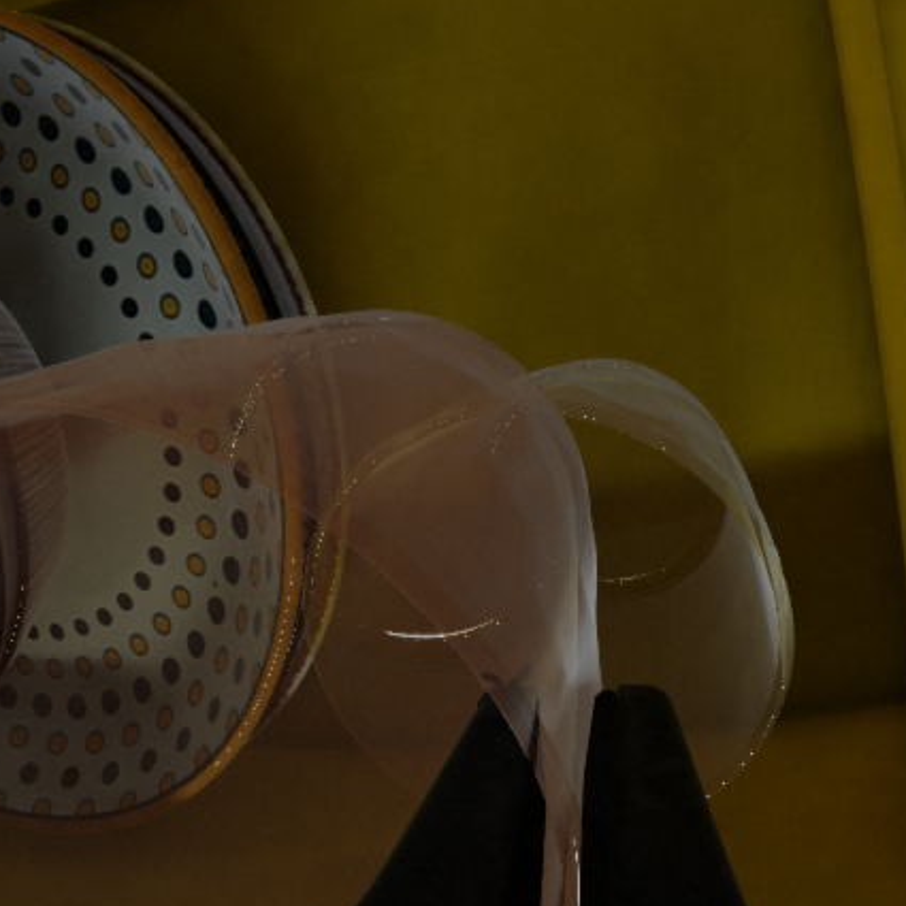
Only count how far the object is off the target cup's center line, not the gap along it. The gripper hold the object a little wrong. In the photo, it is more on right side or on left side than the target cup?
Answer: Left side
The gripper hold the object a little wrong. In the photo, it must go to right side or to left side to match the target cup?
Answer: Right side
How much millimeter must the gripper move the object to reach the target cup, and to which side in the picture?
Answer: 21.4 mm to the right
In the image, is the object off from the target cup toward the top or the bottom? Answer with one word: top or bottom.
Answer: top
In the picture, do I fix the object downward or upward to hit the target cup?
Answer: Fix it downward in the picture.
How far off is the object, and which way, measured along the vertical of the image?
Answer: 25.8 mm toward the top
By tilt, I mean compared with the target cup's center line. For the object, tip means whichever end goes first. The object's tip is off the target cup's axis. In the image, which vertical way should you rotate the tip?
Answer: Down
